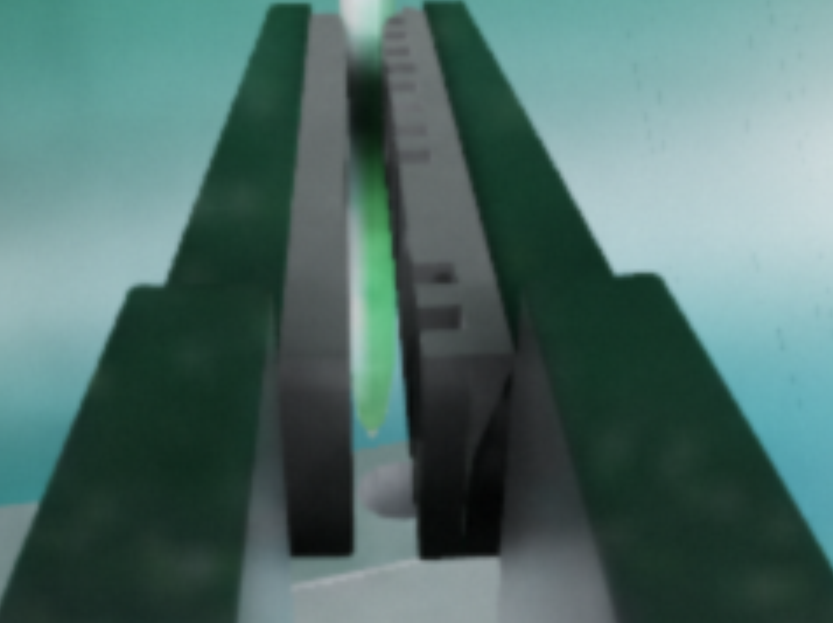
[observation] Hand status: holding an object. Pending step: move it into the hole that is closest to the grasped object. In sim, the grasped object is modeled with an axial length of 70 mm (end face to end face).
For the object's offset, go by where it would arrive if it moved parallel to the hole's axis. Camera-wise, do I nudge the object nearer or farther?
nearer
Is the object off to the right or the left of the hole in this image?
The left
